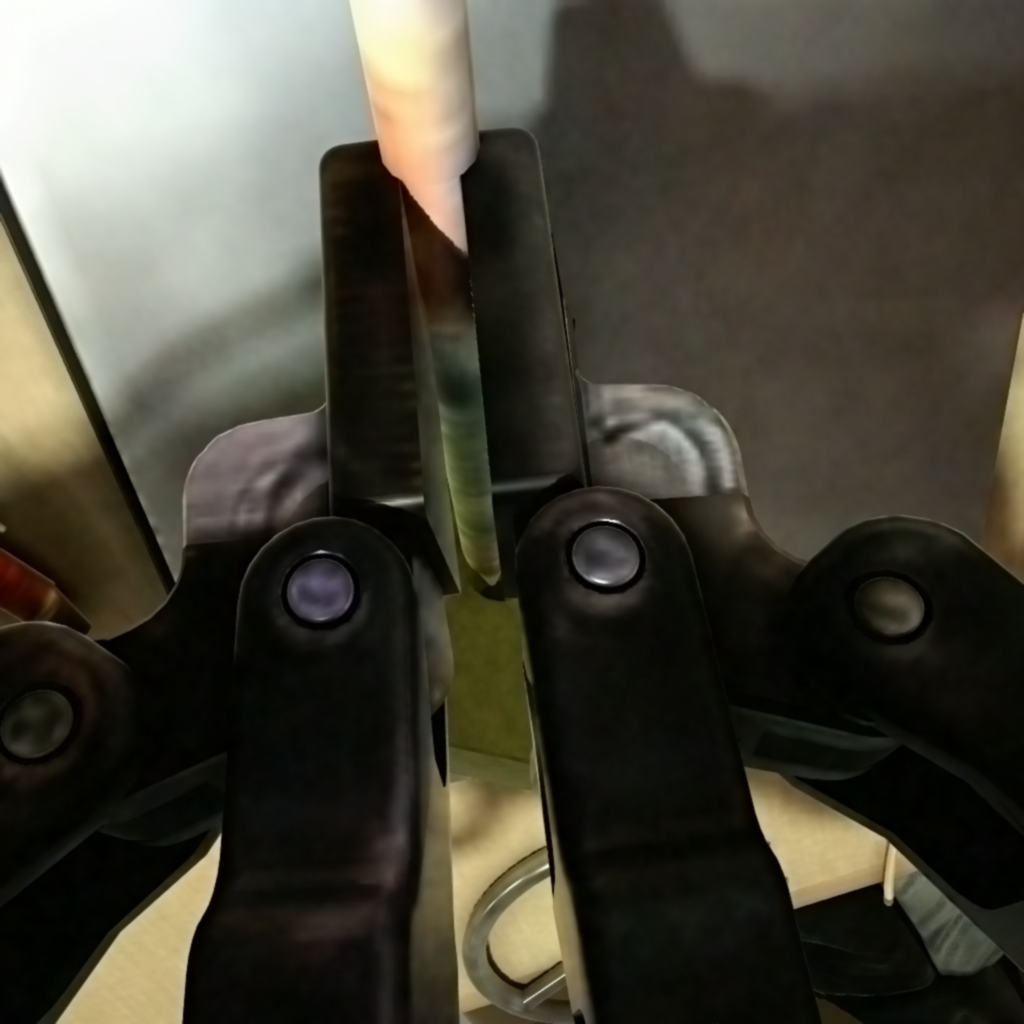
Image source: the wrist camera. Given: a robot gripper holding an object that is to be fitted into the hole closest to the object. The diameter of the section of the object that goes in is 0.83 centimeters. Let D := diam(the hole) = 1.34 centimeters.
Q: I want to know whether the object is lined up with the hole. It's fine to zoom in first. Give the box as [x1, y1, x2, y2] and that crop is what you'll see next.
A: [430, 500, 590, 660]
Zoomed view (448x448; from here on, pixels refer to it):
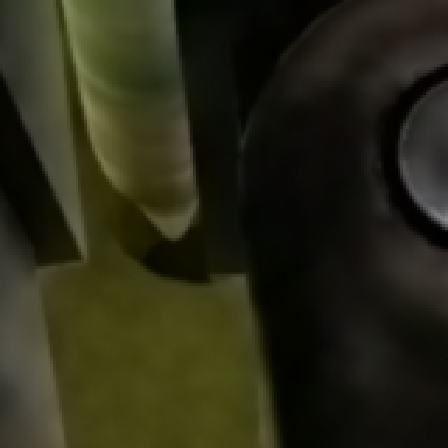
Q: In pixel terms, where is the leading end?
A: (173, 230)
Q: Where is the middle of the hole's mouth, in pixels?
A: (201, 182)
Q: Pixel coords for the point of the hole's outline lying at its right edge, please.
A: (305, 169)
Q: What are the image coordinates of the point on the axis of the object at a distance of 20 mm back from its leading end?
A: (157, 114)
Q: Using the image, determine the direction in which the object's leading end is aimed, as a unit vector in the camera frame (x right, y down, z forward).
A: [0.03, 0.40, 0.92]
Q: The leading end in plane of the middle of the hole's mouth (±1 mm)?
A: Yes
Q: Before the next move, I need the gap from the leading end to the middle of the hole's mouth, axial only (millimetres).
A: 0.1 mm
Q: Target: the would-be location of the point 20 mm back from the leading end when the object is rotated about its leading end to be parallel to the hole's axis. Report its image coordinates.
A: (159, 129)
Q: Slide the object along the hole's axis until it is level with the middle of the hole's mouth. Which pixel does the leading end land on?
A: (173, 230)
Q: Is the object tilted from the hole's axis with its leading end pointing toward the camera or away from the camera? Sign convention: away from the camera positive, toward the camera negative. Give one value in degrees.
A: -3
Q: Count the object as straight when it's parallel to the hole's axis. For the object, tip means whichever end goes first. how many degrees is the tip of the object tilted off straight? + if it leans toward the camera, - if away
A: +3°
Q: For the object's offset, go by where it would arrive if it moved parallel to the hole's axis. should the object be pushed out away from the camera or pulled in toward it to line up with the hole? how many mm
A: pushed out away from the camera, 3.0 mm
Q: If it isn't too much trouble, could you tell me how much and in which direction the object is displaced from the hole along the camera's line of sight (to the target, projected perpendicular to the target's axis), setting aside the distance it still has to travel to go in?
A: 3.0 mm toward the camera
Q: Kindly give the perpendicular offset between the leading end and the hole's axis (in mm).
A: 3.7 mm
